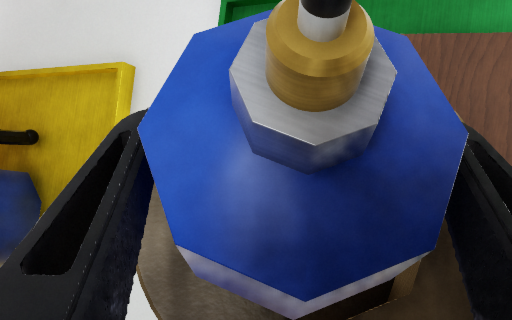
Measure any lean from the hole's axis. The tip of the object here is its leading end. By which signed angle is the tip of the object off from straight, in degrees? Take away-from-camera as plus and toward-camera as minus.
-2°
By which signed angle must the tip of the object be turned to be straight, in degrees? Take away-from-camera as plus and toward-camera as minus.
+2°
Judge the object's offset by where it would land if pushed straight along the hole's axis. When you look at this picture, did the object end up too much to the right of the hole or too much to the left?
left
